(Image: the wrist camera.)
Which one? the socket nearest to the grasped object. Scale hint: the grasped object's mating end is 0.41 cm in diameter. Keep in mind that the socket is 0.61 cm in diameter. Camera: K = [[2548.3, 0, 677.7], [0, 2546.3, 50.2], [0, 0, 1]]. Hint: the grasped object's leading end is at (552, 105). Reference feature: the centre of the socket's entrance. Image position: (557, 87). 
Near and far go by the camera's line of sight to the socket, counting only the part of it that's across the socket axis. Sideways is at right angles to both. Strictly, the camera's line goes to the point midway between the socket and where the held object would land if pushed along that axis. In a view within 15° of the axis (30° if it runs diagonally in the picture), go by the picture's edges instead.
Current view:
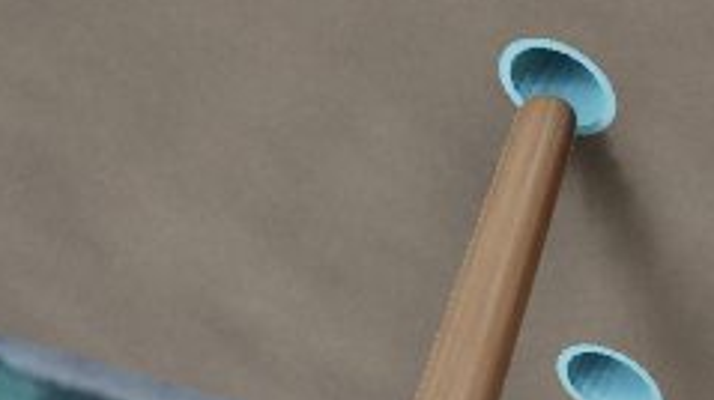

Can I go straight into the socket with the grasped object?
No. Swing the grasped object's tail end 12° to the left, pivoting on its leading end. Then push it straight in.
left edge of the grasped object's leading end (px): (523, 93)
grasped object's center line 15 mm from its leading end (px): (485, 315)
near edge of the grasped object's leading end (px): (562, 89)
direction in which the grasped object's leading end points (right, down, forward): [0.21, -0.75, 0.62]
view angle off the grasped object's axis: 53°
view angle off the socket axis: 51°
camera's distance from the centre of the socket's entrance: 14.9 cm
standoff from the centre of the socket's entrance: 0.11 cm
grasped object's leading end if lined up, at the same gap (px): (549, 99)
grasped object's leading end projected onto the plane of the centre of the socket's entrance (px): (559, 93)
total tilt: 12°
